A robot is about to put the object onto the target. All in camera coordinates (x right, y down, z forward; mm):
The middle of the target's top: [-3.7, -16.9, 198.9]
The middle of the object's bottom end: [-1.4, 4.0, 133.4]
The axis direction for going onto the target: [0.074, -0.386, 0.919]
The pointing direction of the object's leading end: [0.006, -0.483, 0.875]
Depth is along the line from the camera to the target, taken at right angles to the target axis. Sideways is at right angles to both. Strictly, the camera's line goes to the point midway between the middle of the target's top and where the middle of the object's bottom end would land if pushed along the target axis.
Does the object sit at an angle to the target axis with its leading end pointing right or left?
left
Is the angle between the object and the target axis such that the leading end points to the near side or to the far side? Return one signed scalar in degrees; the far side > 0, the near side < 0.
-5.1
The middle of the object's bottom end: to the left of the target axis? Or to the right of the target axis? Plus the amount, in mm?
right, 5.6 mm
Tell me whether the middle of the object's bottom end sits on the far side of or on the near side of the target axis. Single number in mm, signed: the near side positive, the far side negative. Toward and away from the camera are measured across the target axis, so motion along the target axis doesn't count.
+7.7
